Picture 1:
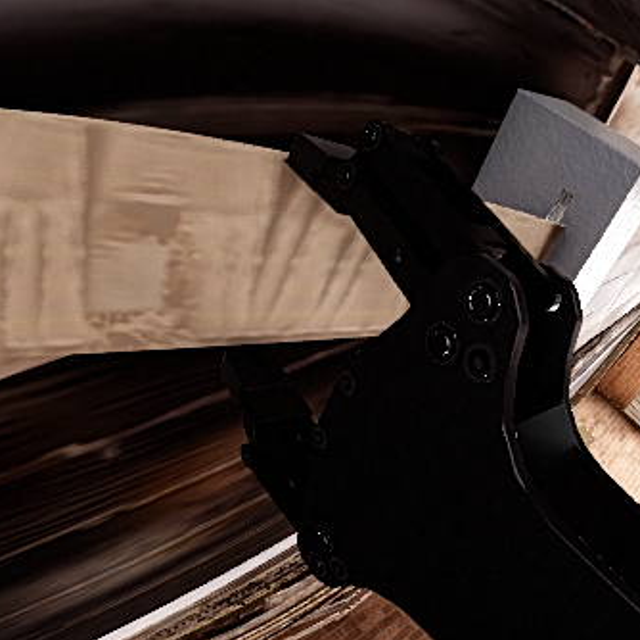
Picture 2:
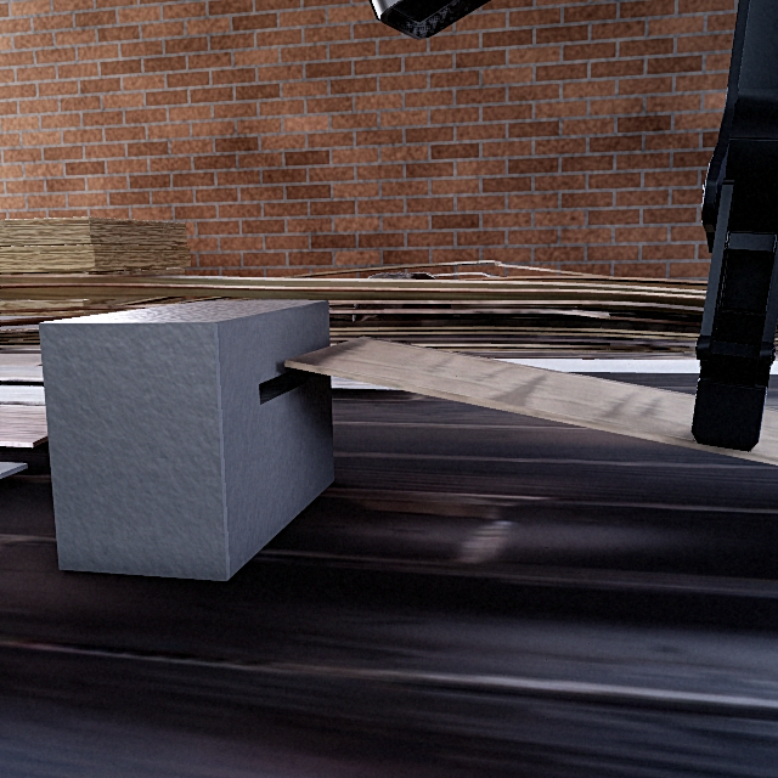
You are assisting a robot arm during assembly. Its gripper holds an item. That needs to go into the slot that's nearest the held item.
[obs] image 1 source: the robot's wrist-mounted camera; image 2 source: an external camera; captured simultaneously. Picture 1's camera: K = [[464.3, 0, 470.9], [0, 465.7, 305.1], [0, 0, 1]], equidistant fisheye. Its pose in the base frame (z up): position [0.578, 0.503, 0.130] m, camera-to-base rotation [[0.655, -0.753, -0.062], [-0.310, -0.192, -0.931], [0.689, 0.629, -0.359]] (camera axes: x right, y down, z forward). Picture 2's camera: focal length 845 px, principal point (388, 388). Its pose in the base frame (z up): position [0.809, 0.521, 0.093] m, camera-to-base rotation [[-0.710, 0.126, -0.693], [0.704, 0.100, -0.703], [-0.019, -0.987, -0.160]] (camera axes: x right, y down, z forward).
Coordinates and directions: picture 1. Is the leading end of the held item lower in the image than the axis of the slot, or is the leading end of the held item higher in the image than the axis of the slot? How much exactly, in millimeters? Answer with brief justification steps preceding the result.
Leading end at (532, 277), slot at (538, 245)
Gap along the axis ≈ 10.9 mm
Pushed straight in, it lands at (542, 273)
Its miss has a component of 27.8 px toward the bottom of the picture
Scale that way ≈ 1.85 px/mm
Offset = 27.8 / 1.85 = 15.0 mm
Final answer: Lower, 15.0 mm
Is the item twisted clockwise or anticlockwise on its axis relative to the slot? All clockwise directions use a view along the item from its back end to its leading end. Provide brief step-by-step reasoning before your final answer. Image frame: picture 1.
Across its leading end, its midline runs from (502, 325) to (564, 226)
Matched to the slot, that would run from (500, 323) to (567, 227)
So it's rolled about 3° anticlockwise
Final answer: Anticlockwise
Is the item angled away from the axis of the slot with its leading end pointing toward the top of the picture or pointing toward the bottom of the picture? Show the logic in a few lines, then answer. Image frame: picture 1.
Leading end at (532, 277)
50 mm back along its center line: (474, 272)
If it were straight, that would be at (474, 300)
The difference has a component of 25.7 px toward the top of the picture
At about 2.29 px/mm, that's 25.7 / 2.29 = 11.2 mm
Its back end leans asin(11.2 / 50) = 13° that way, so its leading end points toward the bottom of the picture
Final answer: Down
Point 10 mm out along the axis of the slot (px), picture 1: (528, 248)
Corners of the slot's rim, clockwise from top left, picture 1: (563, 188), (574, 196), (515, 297), (506, 289)
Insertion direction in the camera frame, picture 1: [0.61, -0.24, 0.75]
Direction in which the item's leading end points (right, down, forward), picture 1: [0.61, -0.01, 0.79]
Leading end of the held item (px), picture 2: (327, 349)
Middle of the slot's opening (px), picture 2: (292, 379)
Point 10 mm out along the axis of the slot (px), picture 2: (317, 380)
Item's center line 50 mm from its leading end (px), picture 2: (447, 372)
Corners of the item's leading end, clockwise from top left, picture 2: (285, 359), (363, 335), (363, 341), (284, 366)
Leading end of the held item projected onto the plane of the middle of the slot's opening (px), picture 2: (300, 349)
